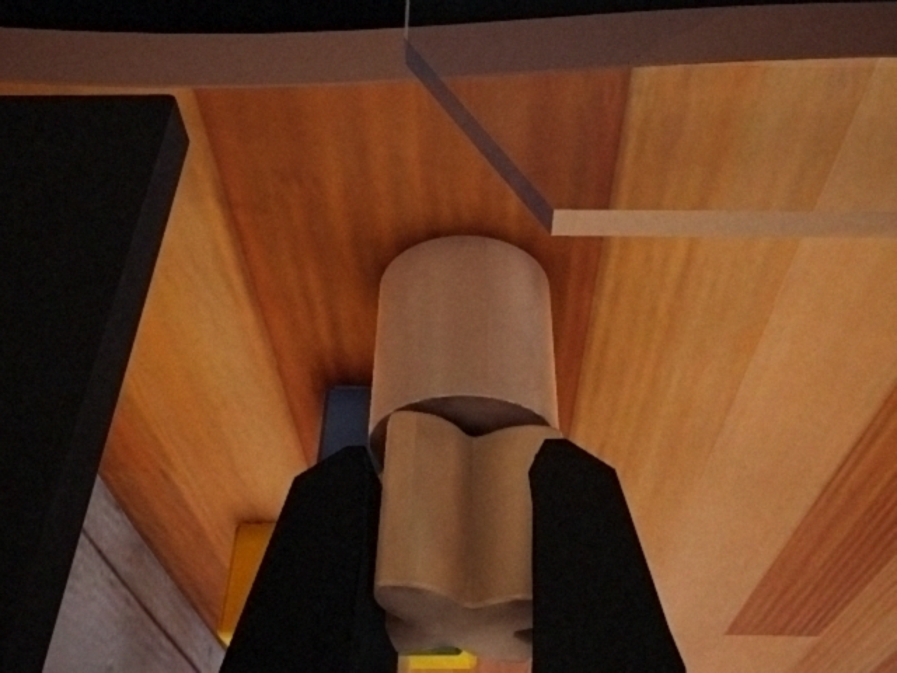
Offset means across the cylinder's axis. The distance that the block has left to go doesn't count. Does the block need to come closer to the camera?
No.
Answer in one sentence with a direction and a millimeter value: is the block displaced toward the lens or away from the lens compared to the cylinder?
It is displaced 0.8 mm toward the lens.
